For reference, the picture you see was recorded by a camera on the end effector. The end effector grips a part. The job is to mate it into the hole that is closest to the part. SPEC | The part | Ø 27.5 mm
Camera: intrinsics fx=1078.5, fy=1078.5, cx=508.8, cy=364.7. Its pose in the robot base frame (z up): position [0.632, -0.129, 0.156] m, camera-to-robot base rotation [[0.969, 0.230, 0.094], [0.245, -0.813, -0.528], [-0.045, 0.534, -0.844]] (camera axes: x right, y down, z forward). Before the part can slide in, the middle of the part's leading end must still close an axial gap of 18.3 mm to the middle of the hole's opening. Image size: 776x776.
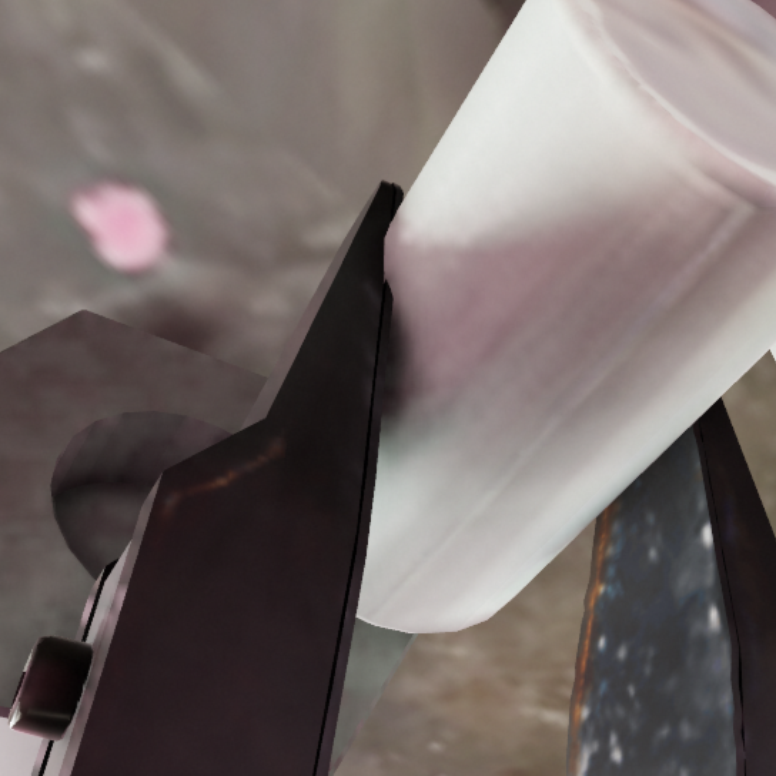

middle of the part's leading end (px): (393, 504)
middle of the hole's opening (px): (193, 513)
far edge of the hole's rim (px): (251, 445)
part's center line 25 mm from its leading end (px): (529, 334)
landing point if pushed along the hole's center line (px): (302, 619)
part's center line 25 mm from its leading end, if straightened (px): (545, 312)

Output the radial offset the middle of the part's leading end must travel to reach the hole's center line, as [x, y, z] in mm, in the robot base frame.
[-13.4, 4.7, -6.6]

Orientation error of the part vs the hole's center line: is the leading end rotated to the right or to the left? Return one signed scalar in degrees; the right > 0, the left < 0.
+1

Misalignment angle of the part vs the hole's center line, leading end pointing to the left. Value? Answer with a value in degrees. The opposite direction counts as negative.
-1

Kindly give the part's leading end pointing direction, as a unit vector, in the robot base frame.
[-0.28, -0.95, -0.17]

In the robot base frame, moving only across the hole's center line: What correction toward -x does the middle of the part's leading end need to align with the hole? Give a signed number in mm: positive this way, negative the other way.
+13

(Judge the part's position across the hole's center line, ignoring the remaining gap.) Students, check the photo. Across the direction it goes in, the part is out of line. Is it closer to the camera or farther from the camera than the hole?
Closer

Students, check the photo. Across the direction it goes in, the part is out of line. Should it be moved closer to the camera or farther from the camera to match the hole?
Farther

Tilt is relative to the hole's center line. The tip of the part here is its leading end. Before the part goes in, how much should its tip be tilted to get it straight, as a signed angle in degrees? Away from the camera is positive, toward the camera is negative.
-10°

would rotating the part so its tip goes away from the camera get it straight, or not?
no
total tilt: 10°
